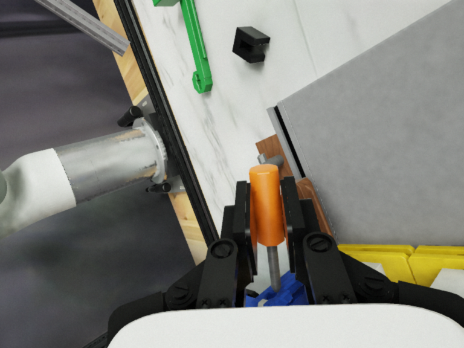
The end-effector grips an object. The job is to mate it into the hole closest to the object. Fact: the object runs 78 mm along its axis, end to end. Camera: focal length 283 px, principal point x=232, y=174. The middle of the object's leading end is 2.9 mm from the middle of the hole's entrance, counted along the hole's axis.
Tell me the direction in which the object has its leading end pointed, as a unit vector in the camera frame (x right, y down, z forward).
[0.14, 0.94, 0.30]
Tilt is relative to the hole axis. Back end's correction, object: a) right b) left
b
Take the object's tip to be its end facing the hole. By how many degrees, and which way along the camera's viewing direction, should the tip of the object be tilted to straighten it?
16° toward the camera
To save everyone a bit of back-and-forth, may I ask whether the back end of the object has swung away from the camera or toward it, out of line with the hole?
Toward
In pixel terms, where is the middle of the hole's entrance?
x=270, y=294
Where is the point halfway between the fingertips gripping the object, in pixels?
x=267, y=200
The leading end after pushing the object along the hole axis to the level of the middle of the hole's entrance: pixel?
x=278, y=295
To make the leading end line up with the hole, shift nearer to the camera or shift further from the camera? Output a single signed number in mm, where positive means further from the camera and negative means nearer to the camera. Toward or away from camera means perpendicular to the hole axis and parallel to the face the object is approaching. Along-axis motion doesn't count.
4.4
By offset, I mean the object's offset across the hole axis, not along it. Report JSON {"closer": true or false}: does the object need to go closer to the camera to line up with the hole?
{"closer": false}
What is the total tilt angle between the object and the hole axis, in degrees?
20 deg
